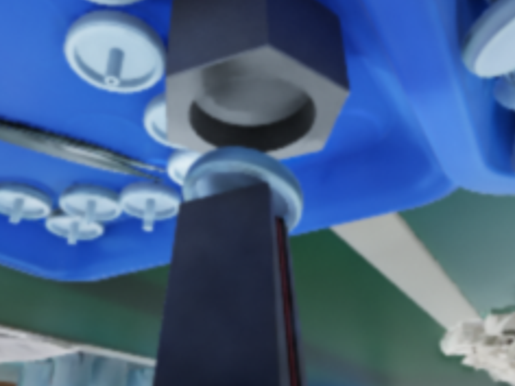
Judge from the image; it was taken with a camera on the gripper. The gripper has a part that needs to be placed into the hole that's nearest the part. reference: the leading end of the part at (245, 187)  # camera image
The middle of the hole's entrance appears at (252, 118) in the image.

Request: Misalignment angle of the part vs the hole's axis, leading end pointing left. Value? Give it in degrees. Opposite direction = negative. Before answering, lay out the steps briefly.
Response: Leading end at (245, 187)
10 mm back along its center line: (236, 216)
If it were straight, that would be at (245, 221)
The difference has a component of 8.6 px left
At about 3.87 px/mm, that's 8.6 / 3.87 = 2.2 mm
Its back end leans asin(2.2 / 10) = 13° that way, so its leading end points right
So: -13
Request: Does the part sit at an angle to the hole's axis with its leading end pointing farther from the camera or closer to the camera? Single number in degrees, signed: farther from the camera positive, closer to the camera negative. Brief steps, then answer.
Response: Leading end at (245, 187)
10 mm back along its center line: (236, 216)
If it were straight, that would be at (245, 221)
The difference has a component of 3.5 px closer to the camera
At about 1.67 px/mm, that's 3.5 / 1.67 = 2.1 mm
Its back end leans asin(2.1 / 10) = 12° that way, so its leading end points farther from the camera
So: 12
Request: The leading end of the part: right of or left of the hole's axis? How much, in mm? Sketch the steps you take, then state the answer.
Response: Leading end at (245, 187), hole at (252, 118)
Gap along the axis ≈ 24.1 mm
Pushed straight in, it lands at (244, 116)
Its miss has a component of 7.6 px left
Scale that way ≈ 3.39 px/mm
Offset = 7.6 / 3.39 = 2.2 mm
So: left, 2.2 mm
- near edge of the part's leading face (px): (247, 146)
